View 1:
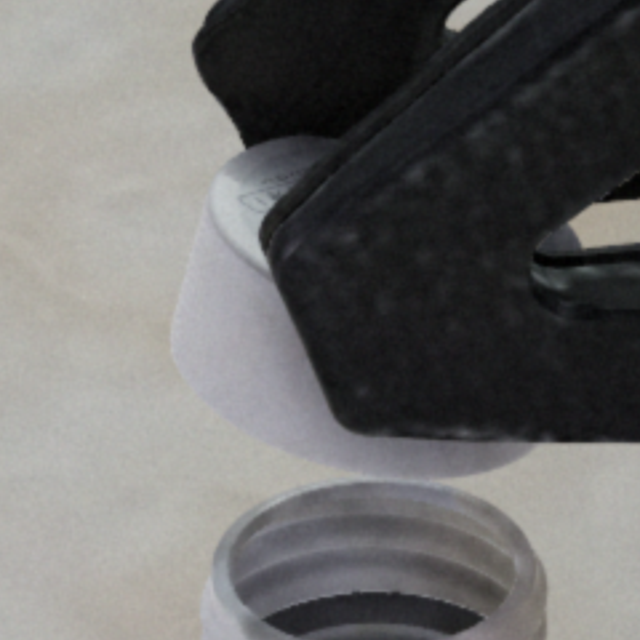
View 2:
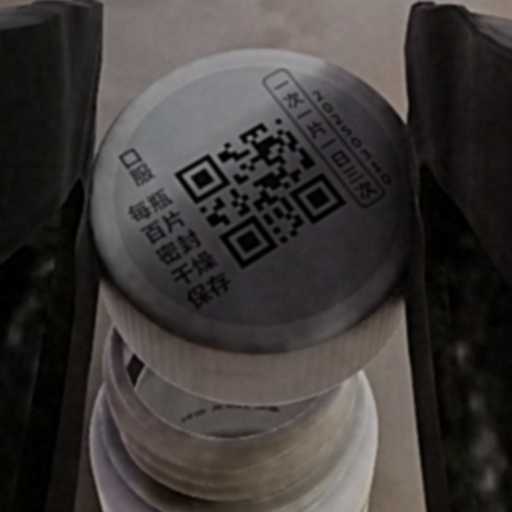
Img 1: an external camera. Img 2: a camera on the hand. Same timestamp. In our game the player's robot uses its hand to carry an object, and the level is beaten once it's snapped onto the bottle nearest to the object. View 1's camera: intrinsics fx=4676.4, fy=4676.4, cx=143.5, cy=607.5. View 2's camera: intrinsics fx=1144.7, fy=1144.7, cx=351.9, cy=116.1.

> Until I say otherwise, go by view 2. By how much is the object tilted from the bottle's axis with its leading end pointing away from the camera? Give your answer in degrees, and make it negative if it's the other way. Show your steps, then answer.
Leading end at [260, 249]
10 mm back along its center line: [260, 195]
If it were straight, that would be at [259, 172]
The difference has a component of 21.8 px toward the camera
At about 10.35 px/mm, that's 21.8 / 10.35 = 2.1 mm
Its back end leans asin(2.1 / 10) = 12° that way, so its leading end points away from the camera
Final answer: 12
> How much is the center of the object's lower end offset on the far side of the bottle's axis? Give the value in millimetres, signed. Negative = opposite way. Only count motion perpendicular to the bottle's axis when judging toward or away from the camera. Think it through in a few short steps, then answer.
View 2: leading end at [260, 249], bottle at [232, 338]
View 1: leading end at [363, 373], bottle at [374, 562]
Let g be the gap along the axis, d the offset away from view 2's camera, and s the offset to the right in view 2
s ≈ 2.5 mm
In view 2 it looks 7.1 mm out along the axis: 0.52 g + 0.85 d - 0.02 s = 7.1
In view 1 it looks 12.5 mm out along the axis: 0.82 g - 0.12 d + 0.56 s = 12.5
Solving: g = 13.6 mm, d = 0.1 mm
Final answer: 0.1
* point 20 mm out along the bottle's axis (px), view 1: [372, 309]
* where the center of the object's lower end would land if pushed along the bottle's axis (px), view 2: [260, 336]
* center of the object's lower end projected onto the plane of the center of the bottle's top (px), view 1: [364, 541]
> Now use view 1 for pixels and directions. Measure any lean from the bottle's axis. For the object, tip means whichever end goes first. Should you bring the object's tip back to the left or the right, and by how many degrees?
The right, 12°
